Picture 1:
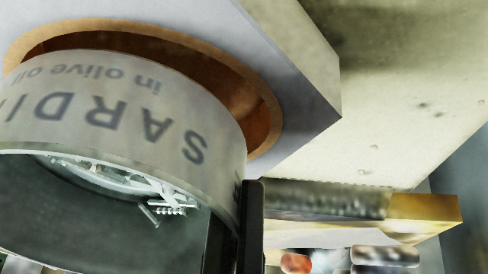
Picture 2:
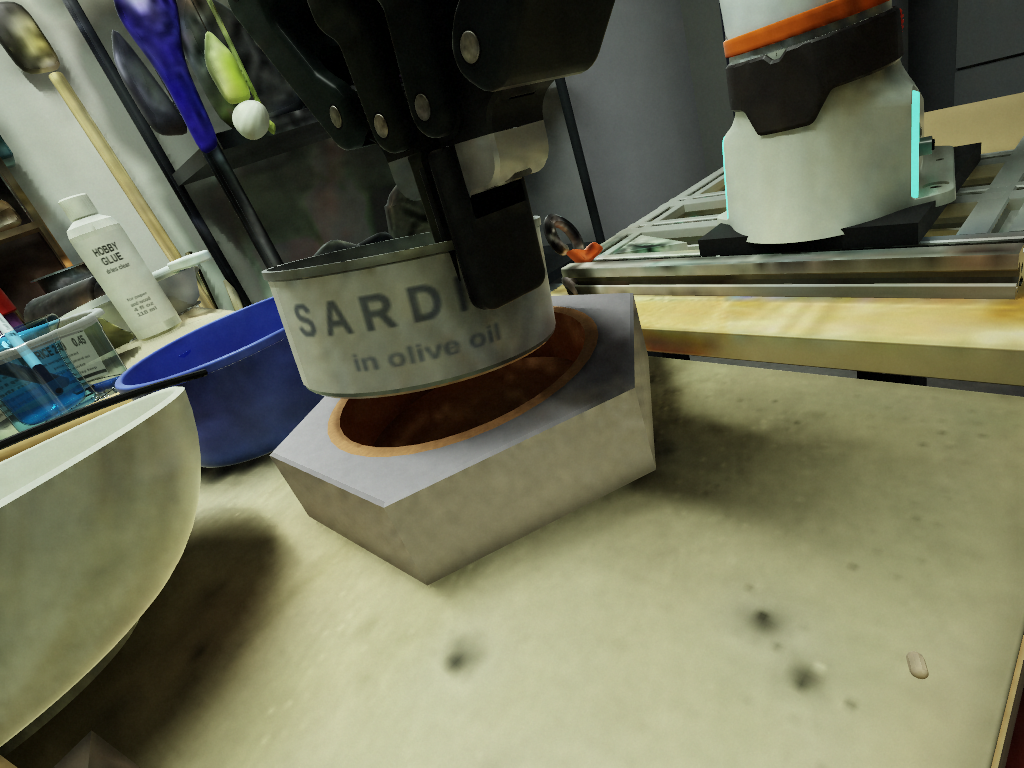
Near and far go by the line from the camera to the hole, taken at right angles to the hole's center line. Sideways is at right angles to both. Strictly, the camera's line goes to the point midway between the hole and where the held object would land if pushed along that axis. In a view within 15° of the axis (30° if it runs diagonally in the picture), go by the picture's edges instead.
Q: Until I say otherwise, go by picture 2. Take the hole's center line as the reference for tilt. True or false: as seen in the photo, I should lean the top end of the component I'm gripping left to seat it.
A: True
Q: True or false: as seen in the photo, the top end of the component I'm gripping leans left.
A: False
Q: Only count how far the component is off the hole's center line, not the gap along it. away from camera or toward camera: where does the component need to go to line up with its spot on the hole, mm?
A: toward camera, 4.2 mm
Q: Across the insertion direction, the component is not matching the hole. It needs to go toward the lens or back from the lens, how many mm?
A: Toward the lens, 4.2 mm.
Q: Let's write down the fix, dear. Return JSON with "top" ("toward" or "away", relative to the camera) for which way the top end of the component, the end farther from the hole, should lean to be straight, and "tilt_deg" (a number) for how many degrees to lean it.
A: {"top": "toward", "tilt_deg": 5}
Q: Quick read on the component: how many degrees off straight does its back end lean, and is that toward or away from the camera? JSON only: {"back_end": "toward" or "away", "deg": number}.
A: {"back_end": "away", "deg": 5}
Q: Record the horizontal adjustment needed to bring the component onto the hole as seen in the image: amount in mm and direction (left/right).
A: 6.1 mm right
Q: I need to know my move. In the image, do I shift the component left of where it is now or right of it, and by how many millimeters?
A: Right of it, 6.1 mm
